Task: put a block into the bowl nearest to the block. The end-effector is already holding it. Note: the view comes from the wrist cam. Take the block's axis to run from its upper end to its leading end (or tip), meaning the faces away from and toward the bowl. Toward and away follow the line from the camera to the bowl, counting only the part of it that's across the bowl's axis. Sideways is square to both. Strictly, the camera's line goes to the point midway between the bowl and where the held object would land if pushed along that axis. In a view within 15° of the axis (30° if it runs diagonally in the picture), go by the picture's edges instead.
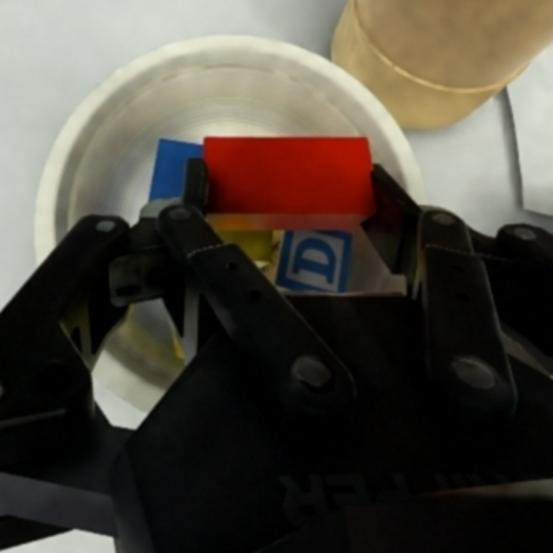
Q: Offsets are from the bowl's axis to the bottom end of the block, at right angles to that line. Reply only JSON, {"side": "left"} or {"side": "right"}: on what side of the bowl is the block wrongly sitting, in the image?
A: {"side": "right"}
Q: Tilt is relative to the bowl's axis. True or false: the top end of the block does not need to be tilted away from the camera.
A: True
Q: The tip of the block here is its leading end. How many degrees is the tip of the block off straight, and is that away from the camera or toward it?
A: 2.1°, toward the camera
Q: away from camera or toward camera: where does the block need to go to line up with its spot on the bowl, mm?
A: toward camera, 7.4 mm
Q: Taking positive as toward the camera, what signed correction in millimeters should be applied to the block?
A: +7.4 mm
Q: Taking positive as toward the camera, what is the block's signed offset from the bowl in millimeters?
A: -7.4 mm
